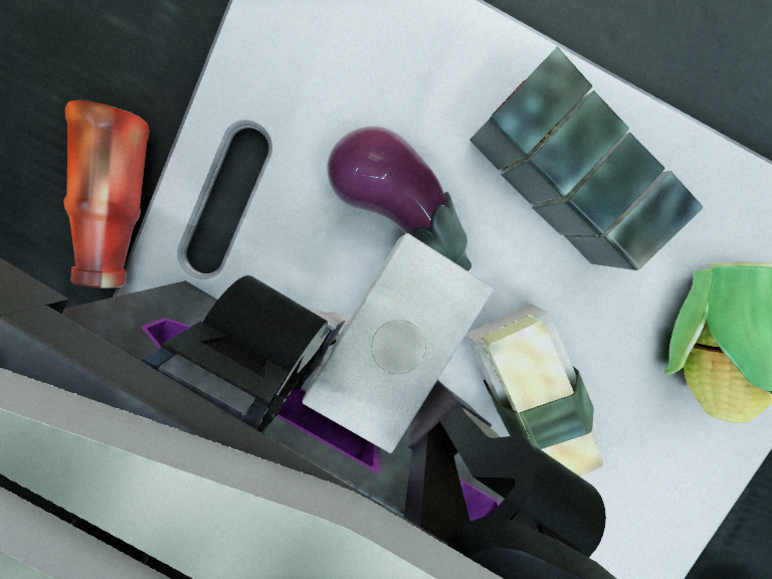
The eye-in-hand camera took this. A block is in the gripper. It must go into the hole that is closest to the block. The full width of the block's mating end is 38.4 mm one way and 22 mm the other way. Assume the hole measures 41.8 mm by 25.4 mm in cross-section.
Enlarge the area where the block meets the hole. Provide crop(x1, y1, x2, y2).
crop(200, 190, 520, 510)
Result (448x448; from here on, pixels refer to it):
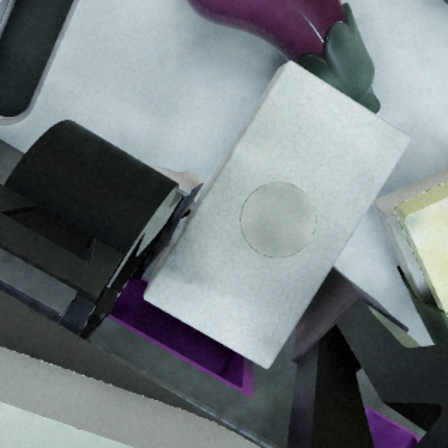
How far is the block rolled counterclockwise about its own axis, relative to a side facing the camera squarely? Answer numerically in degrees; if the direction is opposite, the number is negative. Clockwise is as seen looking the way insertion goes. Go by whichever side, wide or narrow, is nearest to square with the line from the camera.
10.7
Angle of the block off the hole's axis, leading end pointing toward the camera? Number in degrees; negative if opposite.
5.9
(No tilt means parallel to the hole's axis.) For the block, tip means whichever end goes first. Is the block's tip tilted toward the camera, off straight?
Yes.
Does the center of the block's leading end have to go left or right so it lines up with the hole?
Left
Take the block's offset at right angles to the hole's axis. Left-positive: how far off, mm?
-5.3 mm
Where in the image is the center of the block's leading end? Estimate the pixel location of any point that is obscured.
(206,318)
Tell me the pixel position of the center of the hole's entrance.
(179,325)
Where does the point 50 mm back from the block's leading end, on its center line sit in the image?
(301,166)
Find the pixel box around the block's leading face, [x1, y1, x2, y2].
[140, 272, 268, 372]
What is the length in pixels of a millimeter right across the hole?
3.6
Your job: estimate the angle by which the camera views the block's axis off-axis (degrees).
70.2°
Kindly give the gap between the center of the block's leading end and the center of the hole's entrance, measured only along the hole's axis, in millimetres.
5.8 mm
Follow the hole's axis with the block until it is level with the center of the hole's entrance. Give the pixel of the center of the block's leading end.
(196,335)
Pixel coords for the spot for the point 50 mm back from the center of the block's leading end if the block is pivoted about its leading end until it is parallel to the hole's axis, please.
(303,169)
